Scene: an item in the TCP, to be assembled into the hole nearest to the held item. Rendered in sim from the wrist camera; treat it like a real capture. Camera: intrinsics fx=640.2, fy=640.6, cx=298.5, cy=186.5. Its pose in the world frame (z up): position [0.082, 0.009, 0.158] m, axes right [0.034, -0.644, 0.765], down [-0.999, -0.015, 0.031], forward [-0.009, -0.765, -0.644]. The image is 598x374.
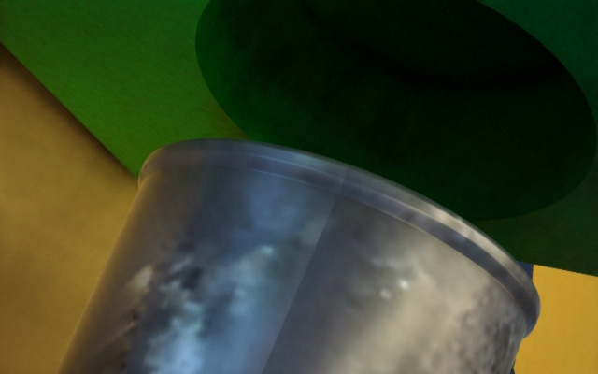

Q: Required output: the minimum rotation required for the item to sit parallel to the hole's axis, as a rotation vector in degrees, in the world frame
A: [0, 0, -1]
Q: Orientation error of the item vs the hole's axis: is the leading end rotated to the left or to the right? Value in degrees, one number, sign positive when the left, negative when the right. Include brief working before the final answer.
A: Leading end at (328, 251)
20 mm back along its center line: (283, 366)
If it were straight, that would be at (281, 365)
The difference has a component of 2.1 px to the right
At about 6.58 px/mm, that's 2.1 / 6.58 = 0.3 mm
Its back end leans asin(0.3 / 20) = 1° that way, so its leading end points to the left
So: 1
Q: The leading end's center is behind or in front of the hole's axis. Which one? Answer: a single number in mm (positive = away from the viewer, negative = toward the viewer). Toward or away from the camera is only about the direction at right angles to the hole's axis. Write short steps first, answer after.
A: Leading end at (328, 251), hole at (377, 118)
Gap along the axis ≈ 23.8 mm
Pushed straight in, it lands at (376, 136)
Its miss has a component of 17.5 px away from the viewer
Scale that way ≈ 3.01 px/mm
Offset = 17.5 / 3.01 = 5.8 mm
So: 5.8
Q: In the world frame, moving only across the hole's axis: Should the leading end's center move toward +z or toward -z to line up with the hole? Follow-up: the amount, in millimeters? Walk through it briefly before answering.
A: Move to the right ≈ -1.0 mm, along [-0.35, -0.54, 0.77]
Move away from the viewer ≈ -5.8 mm, along [-0.42, -0.64, -0.64]
z: -1.0 × 0.77 + -5.8 × -0.64 = 2.9 mm
So: +z, 2.9 mm
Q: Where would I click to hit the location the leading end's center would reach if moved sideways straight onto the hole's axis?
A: (327, 237)
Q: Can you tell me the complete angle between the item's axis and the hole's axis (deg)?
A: 1°
